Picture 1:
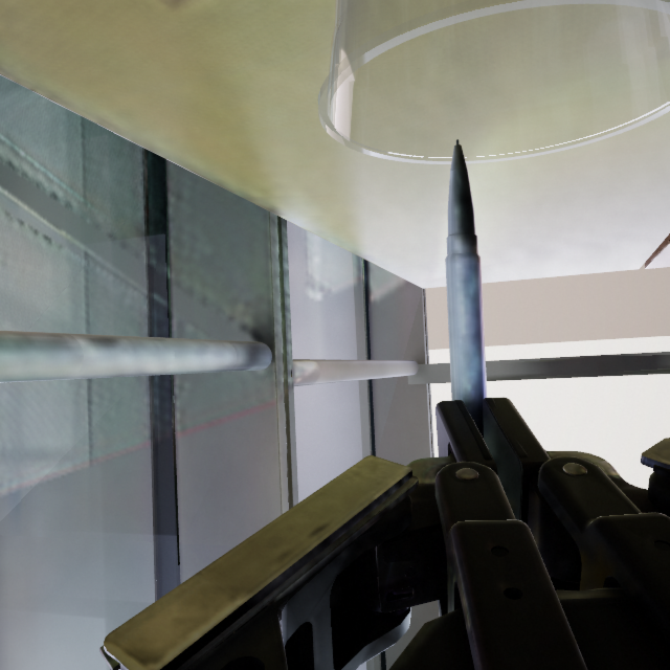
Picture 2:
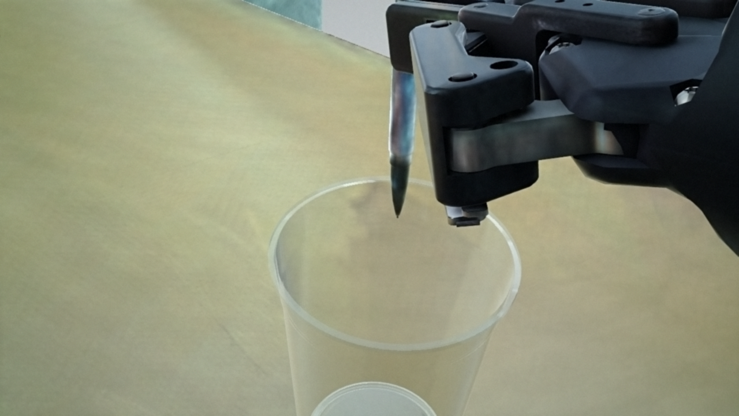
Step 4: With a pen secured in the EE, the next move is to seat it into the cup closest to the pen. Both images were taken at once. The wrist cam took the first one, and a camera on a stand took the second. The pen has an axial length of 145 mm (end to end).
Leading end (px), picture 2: [397, 217]
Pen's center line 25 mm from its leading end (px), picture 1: [461, 236]
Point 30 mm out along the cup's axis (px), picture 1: [515, 227]
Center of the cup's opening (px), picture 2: [395, 254]
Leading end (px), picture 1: [457, 139]
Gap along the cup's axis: 4 mm

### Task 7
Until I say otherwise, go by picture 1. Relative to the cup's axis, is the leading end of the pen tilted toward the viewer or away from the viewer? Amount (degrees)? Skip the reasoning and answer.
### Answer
3° toward

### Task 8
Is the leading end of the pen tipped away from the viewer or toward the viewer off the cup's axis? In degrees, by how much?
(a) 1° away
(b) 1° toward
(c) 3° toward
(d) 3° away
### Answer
c
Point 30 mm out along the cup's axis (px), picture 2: [401, 189]
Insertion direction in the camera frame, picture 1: [-0.05, -1.00, 0.05]
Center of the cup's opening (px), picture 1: [506, 103]
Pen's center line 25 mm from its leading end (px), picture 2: [400, 162]
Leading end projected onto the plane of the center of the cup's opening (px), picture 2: [396, 225]

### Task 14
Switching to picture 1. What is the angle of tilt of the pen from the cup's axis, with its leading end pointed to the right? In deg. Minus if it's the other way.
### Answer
1

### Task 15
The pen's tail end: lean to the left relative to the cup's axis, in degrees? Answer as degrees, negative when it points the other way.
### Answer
1
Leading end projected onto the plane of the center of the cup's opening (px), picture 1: [456, 124]

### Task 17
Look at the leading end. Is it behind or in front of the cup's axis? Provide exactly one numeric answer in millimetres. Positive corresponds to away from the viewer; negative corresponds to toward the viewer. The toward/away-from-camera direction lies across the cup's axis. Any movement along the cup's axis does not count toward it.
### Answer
9

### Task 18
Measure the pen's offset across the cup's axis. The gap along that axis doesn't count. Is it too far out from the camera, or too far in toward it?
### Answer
Too far out from the camera, 9 mm.
